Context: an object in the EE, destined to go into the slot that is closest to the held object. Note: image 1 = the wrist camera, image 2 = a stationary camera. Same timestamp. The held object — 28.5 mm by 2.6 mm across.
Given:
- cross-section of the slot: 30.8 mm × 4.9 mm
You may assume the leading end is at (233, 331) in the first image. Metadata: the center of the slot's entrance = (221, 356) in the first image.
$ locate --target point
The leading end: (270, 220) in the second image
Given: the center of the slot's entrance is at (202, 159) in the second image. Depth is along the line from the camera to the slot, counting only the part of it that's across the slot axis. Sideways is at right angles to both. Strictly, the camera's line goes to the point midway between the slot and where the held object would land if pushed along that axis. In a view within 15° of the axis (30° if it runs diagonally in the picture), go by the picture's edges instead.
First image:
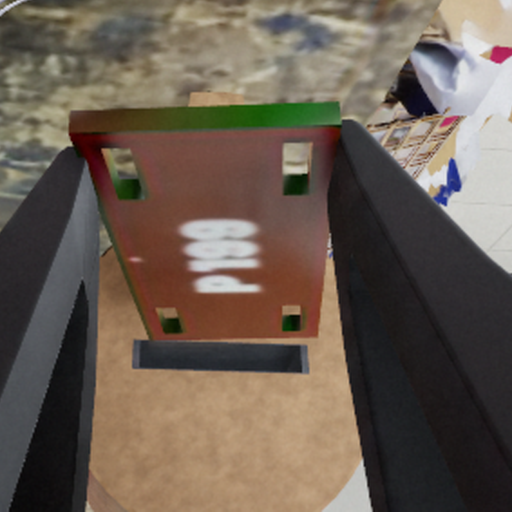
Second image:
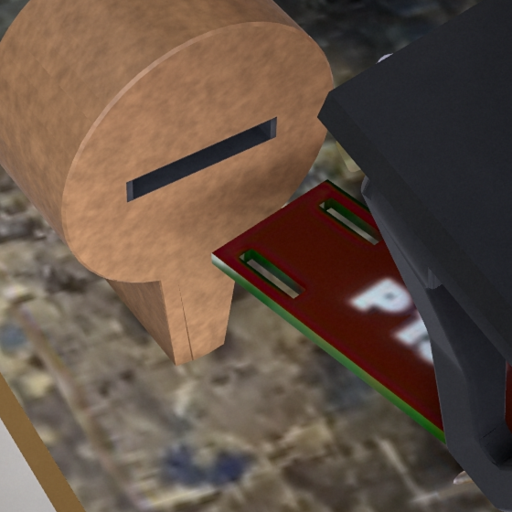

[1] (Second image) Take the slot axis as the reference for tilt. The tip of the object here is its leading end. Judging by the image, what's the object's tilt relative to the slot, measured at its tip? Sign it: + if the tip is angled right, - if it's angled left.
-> -9°

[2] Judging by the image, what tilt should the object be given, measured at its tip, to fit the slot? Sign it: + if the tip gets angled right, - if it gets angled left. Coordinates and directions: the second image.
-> 9°

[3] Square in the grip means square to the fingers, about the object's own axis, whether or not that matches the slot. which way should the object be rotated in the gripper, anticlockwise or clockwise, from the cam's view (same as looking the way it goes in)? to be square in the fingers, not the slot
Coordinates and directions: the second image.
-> anticlockwise

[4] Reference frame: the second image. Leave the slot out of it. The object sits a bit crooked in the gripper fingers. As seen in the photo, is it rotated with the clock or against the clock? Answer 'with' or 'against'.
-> with

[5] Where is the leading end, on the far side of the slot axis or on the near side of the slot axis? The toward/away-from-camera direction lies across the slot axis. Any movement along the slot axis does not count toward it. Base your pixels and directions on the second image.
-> near side

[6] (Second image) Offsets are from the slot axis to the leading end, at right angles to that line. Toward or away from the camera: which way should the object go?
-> Away from the camera

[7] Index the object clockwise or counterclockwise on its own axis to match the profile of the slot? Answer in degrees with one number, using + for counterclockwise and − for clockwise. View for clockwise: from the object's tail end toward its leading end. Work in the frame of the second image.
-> 0

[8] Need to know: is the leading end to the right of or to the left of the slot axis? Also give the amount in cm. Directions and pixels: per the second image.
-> right, 0.16 cm

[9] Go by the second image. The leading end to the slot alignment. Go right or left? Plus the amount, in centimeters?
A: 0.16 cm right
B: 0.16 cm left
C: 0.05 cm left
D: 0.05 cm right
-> B

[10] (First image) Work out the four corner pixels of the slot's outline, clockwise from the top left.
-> (140, 340), (300, 345), (302, 372), (139, 367)

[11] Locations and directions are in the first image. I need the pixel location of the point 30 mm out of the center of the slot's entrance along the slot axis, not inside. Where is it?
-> (240, 300)

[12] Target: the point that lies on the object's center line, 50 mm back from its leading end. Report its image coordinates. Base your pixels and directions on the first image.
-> (218, 222)

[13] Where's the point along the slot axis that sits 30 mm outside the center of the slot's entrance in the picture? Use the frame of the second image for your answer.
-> (291, 256)

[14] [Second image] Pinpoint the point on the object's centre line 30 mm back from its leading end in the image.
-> (387, 307)

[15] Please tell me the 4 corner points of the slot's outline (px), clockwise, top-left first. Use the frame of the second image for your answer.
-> (132, 180), (270, 120), (270, 138), (133, 199)

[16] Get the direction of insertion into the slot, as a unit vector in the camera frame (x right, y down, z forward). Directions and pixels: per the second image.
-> [-0.49, -0.63, 0.61]

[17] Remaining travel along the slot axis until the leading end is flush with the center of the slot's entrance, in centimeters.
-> 2.24 cm

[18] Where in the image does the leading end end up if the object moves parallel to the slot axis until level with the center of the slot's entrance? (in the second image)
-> (204, 148)

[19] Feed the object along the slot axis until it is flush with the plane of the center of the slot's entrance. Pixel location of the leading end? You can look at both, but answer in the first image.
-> (218, 370)
